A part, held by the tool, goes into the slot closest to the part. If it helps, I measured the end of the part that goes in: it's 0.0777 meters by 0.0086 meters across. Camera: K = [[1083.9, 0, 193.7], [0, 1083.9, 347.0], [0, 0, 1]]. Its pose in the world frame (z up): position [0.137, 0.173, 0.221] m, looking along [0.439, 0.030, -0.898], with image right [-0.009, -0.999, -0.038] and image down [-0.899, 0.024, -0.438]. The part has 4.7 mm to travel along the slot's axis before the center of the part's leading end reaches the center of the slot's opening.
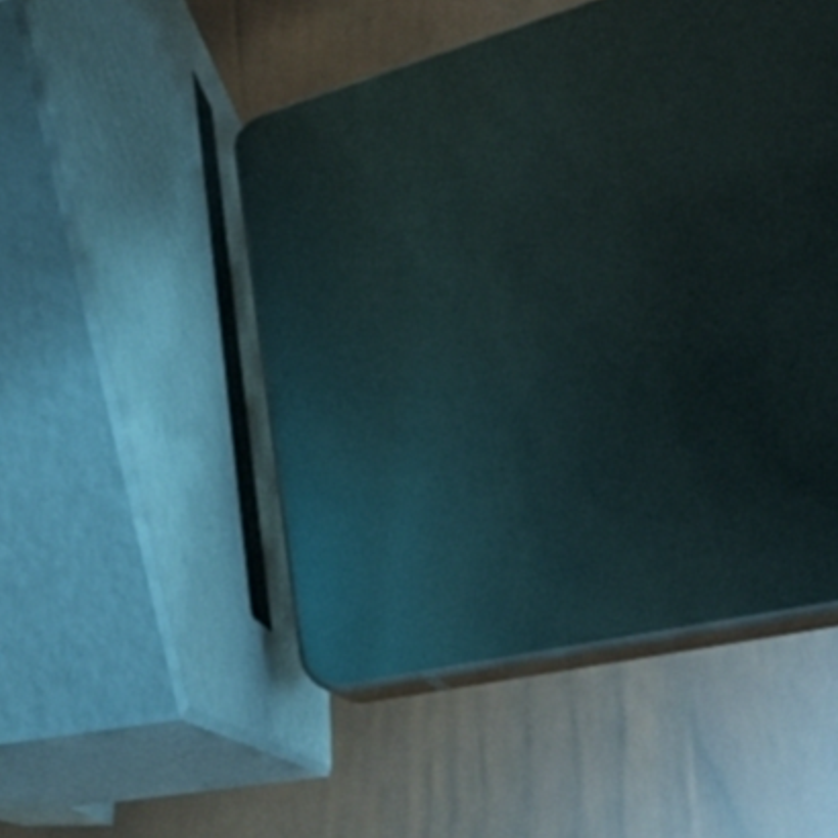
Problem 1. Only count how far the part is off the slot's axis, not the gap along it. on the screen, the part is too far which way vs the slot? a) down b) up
a
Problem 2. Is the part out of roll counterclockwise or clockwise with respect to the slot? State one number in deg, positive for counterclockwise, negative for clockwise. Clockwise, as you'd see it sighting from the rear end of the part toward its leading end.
-1
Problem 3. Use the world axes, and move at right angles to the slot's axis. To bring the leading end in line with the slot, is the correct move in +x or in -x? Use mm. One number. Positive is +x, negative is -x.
10.1
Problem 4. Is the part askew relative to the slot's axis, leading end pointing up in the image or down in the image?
Down
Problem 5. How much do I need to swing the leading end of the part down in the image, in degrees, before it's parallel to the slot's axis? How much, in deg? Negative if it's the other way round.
-3
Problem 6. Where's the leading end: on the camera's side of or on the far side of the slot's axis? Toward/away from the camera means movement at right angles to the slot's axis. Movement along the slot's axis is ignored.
Camera's side
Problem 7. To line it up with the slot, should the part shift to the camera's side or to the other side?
the other side
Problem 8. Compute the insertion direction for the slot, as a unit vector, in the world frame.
[-0.08, 0.96, -0.27]
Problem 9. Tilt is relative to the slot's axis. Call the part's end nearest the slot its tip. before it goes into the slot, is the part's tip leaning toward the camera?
no
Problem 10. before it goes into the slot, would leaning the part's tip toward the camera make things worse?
no
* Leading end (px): [271, 383]
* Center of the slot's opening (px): [228, 322]
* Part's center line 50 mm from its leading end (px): [696, 272]
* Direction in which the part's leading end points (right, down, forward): [-0.92, 0.26, 0.31]
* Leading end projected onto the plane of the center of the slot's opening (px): [235, 391]
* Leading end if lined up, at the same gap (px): [263, 314]
